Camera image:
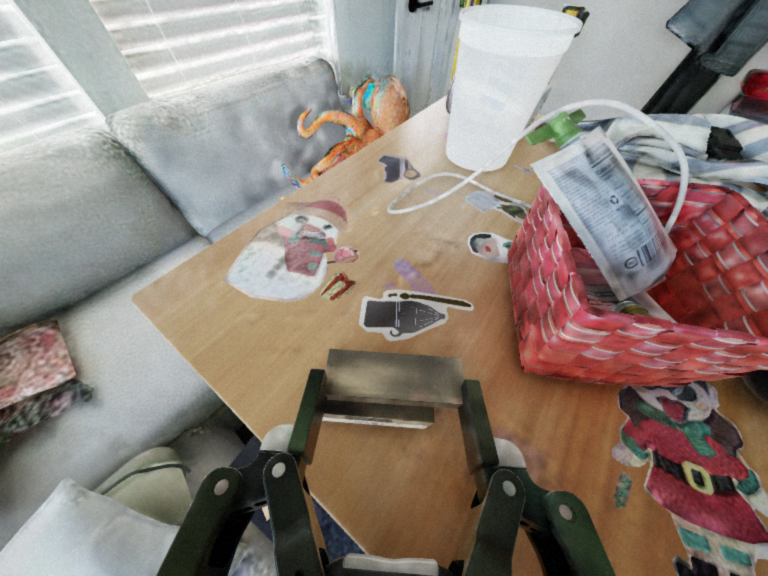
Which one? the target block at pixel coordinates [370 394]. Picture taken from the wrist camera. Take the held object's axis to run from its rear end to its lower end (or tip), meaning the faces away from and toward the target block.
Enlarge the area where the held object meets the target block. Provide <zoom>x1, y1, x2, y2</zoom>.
<zoom>210, 246, 540, 576</zoom>
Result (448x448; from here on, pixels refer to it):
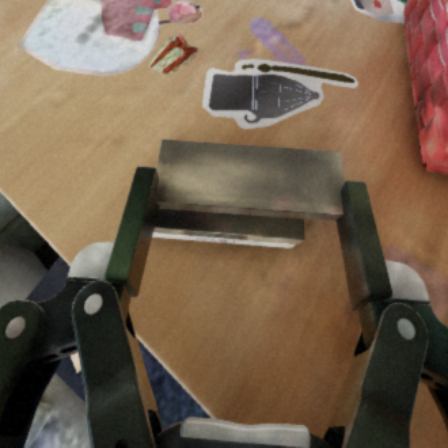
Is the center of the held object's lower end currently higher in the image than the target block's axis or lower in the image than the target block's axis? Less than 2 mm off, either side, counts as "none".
higher
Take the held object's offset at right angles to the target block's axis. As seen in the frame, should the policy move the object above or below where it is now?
Below
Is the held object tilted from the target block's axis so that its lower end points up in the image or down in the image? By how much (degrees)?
1° up
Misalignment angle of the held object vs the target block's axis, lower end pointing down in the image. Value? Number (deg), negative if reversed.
-1
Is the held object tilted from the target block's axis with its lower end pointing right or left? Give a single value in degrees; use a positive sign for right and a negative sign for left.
0
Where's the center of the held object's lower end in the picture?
(248, 184)
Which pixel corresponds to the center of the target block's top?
(218, 201)
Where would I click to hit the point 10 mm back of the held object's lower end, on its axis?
(249, 178)
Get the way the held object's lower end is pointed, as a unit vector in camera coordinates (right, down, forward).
[-0.02, 0.55, 0.83]
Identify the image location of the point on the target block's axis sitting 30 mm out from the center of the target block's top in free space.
(216, 183)
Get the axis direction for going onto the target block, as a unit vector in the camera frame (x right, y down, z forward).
[-0.02, 0.57, 0.82]
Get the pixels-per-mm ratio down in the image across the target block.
2.4
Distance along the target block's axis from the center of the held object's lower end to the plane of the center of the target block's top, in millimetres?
Unclear from nearly end-on: roughly 0 to 10 mm. A side view would help.
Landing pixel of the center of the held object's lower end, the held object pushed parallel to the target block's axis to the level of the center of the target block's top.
(247, 188)
